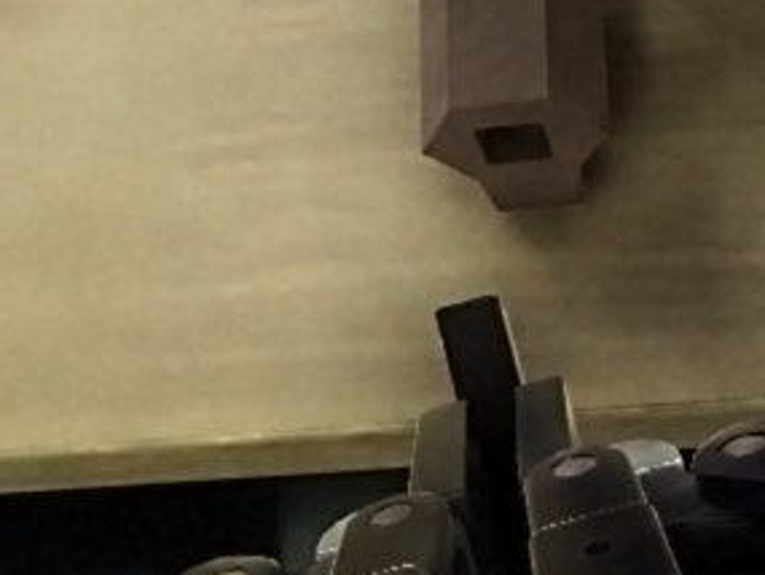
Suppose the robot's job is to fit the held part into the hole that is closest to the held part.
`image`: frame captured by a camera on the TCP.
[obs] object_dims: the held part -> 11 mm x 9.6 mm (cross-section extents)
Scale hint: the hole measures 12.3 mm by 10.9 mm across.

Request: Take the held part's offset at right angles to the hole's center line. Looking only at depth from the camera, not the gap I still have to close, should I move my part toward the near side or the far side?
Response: Toward the far side.
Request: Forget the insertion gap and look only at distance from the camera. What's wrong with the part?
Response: Too close to the camera.
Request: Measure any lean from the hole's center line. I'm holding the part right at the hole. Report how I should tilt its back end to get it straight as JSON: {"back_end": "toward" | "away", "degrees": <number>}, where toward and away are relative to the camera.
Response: {"back_end": "toward", "degrees": 4.4}
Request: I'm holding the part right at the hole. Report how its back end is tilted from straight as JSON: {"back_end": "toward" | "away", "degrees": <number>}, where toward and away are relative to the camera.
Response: {"back_end": "away", "degrees": 4.4}
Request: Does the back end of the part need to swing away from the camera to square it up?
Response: No
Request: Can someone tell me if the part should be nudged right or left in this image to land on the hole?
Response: It should be nudged right.
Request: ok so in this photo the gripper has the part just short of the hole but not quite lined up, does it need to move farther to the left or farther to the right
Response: farther to the right
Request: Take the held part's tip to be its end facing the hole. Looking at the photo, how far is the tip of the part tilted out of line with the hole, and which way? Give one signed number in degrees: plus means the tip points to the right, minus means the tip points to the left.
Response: -12.9°
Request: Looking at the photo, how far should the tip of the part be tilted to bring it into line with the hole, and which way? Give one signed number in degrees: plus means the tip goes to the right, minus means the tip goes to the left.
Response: 12.9°
